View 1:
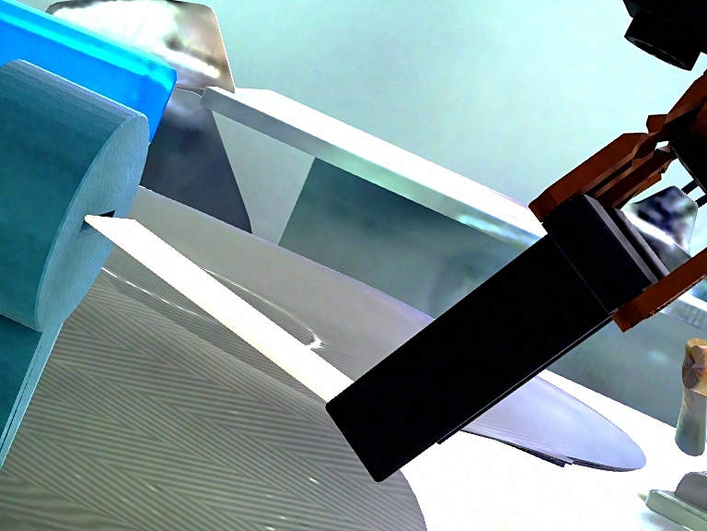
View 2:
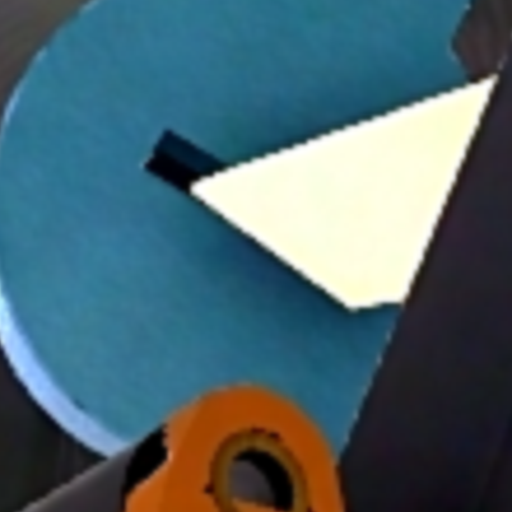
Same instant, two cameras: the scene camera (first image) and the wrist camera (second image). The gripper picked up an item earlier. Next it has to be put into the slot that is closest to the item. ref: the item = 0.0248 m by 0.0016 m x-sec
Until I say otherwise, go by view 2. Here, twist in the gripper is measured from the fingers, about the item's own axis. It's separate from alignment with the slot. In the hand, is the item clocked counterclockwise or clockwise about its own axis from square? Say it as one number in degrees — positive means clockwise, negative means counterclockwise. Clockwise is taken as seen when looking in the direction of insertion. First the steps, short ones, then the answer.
Across its leading end, its midline runs from (193, 186) to (353, 304)
Square in the fingers, that would run from (192, 187) to (354, 303)
So it's rolled about 1° clockwise
=> 1
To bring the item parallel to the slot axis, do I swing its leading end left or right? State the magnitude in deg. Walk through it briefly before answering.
Leading end at (274, 246)
30 mm back along its center line: (400, 213)
If it were straight, that would be at (319, 207)
The difference has a component of 83.0 px right
At about 9.27 px/mm, that's 83.0 / 9.27 = 9.0 mm
Its rear end leans asin(9.0 / 30) = 17° that way, so its leading end points left
=> Right, 17°
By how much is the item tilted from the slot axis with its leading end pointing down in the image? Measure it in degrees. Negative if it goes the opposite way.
0
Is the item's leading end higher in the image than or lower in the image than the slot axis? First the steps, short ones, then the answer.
Leading end at (274, 246), slot at (257, 209)
Gap along the axis ≈ 3.6 mm
Pushed straight in, it lands at (270, 250)
Its miss has a component of 40.3 px down in the image
Scale that way ≈ 8.21 px/mm
Offset = 40.3 / 8.21 = 4.9 mm
=> Lower
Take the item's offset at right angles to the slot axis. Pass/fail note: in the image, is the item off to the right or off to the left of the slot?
Off to the right
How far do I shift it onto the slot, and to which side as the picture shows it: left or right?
1.6 mm to the left
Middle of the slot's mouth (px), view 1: (96, 224)
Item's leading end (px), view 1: (109, 219)
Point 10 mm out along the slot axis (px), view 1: (130, 239)
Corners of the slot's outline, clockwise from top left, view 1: (83, 219), (115, 210), (108, 228), (75, 239)
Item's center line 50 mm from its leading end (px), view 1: (255, 327)
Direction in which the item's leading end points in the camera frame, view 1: [-0.79, -0.56, 0.26]
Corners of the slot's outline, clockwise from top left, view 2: (166, 127), (370, 251), (348, 291), (141, 167)
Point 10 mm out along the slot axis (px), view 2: (270, 196)
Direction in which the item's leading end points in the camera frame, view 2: [-0.48, 0.10, 0.87]
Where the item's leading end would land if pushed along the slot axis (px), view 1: (97, 213)
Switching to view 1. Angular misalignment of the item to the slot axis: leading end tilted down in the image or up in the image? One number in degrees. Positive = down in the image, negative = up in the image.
-11
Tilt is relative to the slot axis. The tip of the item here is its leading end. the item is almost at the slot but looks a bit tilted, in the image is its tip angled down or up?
its tip is angled up.
